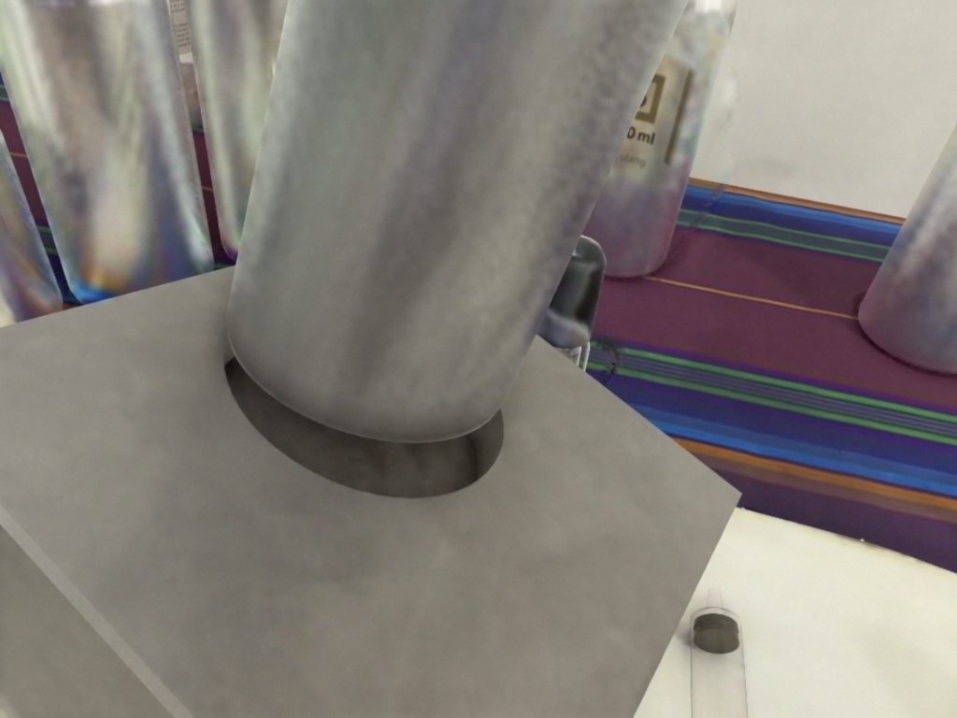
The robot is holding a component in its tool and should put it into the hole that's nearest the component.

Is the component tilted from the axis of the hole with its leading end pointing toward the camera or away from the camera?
Toward
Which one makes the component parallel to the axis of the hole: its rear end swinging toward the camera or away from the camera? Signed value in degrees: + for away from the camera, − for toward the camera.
-3.0
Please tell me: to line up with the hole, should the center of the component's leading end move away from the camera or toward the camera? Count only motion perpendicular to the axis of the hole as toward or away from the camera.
Toward
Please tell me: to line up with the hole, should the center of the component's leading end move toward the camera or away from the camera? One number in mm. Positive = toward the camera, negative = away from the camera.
4
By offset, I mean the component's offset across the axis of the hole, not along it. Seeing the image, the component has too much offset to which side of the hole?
The left
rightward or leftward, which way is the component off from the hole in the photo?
leftward
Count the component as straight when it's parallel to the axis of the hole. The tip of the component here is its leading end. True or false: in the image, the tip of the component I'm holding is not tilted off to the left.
True
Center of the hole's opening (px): (373, 382)
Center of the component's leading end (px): (372, 351)
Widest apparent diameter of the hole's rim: 296 px
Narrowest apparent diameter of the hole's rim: 183 px
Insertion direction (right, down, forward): [-0.42, 0.73, 0.54]
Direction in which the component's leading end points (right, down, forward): [-0.33, 0.80, 0.50]
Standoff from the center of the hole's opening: 4 mm
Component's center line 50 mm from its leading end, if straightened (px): (485, 105)
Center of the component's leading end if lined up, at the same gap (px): (380, 368)
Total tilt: 6.6°
